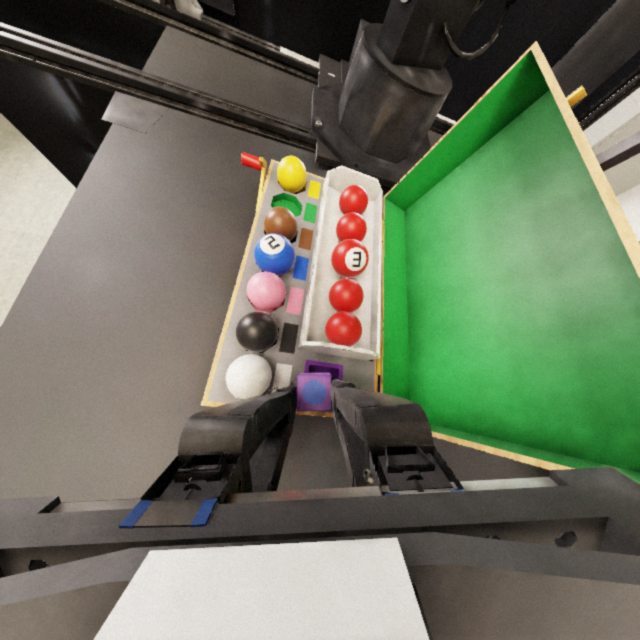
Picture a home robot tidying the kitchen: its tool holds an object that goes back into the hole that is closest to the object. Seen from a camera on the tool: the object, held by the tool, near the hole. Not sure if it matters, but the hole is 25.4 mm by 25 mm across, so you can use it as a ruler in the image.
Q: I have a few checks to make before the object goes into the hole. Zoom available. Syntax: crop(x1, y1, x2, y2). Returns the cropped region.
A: crop(250, 340, 350, 440)
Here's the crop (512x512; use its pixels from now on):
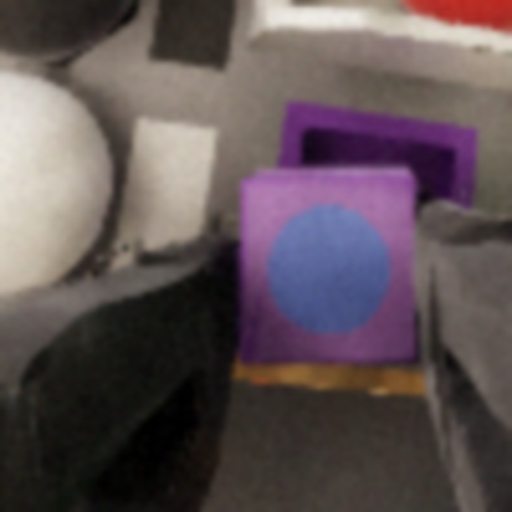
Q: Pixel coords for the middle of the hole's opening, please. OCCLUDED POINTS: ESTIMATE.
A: (373, 219)
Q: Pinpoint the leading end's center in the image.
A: (334, 246)
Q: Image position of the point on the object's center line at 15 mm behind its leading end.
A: (331, 261)
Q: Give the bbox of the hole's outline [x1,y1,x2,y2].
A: [280, 124, 458, 316]
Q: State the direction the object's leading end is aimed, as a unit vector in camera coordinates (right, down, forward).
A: [0.01, 0.22, 0.98]
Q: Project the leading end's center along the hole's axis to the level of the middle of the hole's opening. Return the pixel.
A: (322, 244)
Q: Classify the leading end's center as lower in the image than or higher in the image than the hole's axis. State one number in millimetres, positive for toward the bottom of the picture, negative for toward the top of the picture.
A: 3.6
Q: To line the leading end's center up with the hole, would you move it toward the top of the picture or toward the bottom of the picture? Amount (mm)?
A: 3.6 mm up
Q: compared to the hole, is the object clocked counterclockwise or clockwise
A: counterclockwise
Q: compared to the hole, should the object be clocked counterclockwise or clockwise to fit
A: clockwise
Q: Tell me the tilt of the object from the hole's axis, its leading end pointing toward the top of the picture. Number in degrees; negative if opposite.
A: 5
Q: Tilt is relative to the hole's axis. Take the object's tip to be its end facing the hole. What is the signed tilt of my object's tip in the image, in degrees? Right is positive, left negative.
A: 15°
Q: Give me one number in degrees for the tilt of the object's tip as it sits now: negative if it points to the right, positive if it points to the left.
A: -15°
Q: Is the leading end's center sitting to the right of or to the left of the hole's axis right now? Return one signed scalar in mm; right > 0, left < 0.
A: -7.9
